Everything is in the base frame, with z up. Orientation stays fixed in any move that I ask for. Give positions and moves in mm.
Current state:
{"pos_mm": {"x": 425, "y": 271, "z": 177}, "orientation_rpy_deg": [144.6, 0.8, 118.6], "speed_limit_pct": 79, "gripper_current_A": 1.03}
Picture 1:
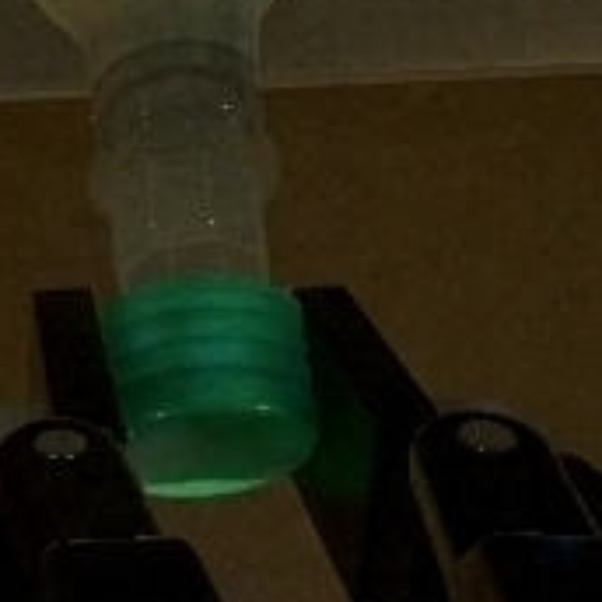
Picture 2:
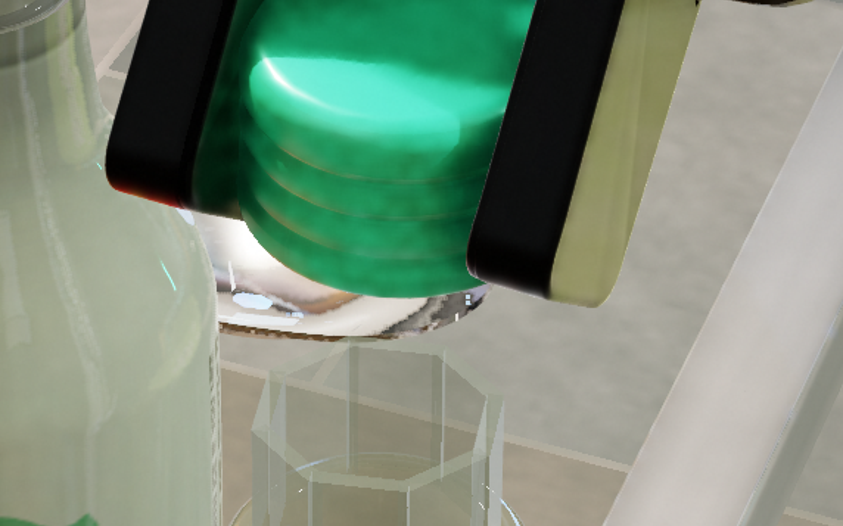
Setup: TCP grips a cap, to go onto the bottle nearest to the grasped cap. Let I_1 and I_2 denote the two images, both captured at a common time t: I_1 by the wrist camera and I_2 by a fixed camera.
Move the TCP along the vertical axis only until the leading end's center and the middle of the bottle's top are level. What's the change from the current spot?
{"x": 0, "y": 0, "z": -13}
